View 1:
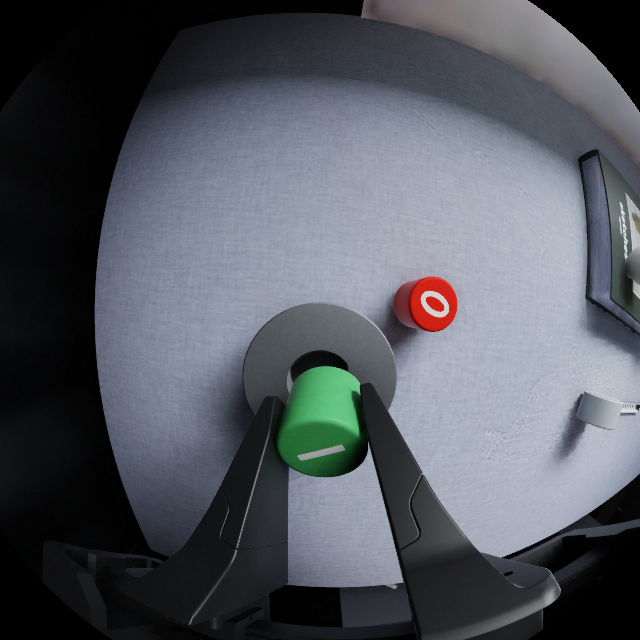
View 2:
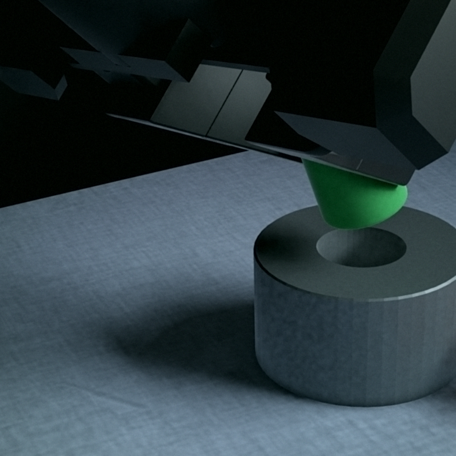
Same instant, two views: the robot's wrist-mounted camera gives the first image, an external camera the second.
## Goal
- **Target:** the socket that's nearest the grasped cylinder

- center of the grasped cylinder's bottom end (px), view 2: (365, 206)
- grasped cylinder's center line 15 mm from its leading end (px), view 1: (324, 422)
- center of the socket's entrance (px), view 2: (361, 246)
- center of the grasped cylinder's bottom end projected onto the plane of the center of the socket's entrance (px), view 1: (325, 384)
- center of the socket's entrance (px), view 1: (320, 382)
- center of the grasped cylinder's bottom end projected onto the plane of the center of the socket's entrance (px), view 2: (364, 249)
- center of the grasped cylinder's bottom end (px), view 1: (327, 396)
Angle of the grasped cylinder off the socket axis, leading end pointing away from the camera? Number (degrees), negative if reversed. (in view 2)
6
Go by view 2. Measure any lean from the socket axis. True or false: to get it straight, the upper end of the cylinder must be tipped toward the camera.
False
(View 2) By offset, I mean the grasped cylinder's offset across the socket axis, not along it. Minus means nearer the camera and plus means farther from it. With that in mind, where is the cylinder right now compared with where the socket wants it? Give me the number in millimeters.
-2.5 mm
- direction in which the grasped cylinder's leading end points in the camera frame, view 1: [0.09, -0.35, 0.93]
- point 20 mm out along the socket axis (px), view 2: (362, 191)
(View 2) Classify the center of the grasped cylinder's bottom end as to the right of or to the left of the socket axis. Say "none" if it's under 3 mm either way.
none
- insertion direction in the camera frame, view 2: [0.03, 0.90, 0.44]
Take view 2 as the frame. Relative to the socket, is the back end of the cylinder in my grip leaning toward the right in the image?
No
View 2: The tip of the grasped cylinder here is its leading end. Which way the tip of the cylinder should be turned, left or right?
It should be turned to the left.
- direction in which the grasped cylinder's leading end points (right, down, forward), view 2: [0.33, 0.82, 0.47]
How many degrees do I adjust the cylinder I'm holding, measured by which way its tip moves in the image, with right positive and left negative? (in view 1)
-7°
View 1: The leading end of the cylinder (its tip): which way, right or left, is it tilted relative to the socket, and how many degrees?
Right, 7°
